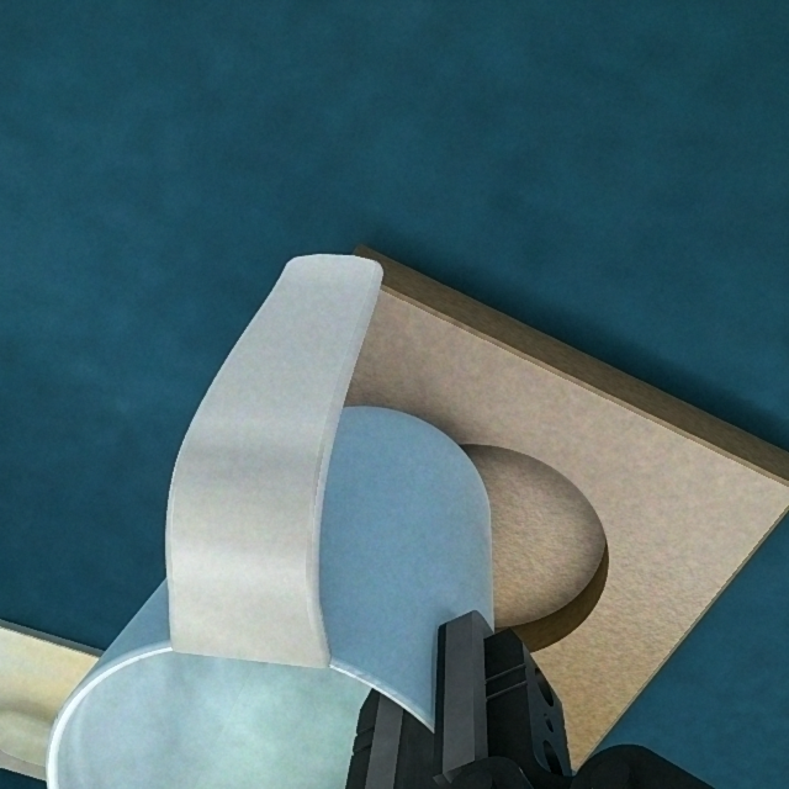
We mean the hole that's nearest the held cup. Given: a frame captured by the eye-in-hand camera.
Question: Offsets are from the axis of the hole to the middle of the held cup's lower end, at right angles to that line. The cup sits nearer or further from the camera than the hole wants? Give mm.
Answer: Nearer, 9 mm.

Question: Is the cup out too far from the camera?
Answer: No

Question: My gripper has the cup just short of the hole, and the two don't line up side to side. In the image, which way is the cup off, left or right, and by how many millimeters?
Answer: Left, 30 mm

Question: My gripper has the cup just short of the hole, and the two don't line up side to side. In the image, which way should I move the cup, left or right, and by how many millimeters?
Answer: Right, 30 mm

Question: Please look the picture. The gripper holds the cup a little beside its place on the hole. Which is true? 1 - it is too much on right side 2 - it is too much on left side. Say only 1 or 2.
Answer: 2
